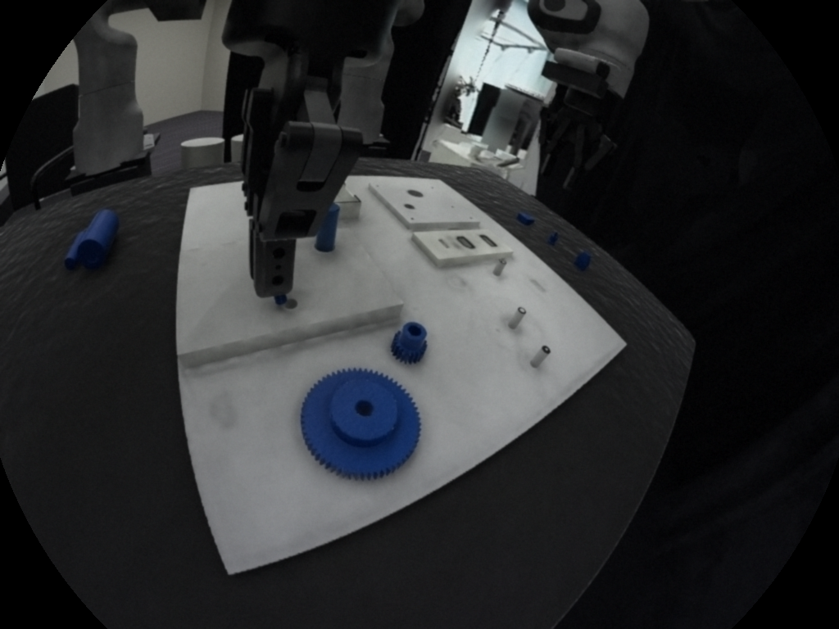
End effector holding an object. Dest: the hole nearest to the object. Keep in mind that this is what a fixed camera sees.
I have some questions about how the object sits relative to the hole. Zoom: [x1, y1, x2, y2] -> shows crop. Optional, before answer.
[230, 240, 330, 340]
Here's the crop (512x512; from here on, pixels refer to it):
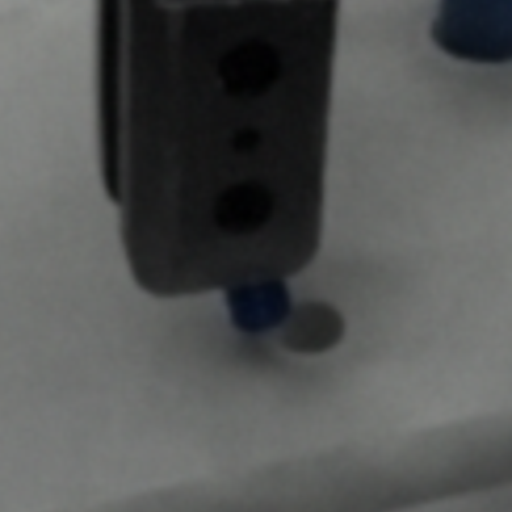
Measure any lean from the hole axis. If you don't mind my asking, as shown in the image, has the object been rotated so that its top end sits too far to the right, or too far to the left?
Its top end sits 11° too far to the left.
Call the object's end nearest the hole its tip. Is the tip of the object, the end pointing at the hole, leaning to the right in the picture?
Yes
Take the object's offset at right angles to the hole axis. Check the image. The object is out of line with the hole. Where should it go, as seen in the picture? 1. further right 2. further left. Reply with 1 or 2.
1
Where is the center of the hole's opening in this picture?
(308, 325)
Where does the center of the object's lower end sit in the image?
(262, 313)
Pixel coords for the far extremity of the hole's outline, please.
(307, 300)
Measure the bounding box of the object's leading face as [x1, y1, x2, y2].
[232, 293, 292, 334]
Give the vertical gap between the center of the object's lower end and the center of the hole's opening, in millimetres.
1 mm
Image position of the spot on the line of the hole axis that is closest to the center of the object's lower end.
(308, 318)
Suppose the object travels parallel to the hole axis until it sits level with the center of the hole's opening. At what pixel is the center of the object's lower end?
(262, 321)
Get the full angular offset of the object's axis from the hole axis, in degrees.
12°
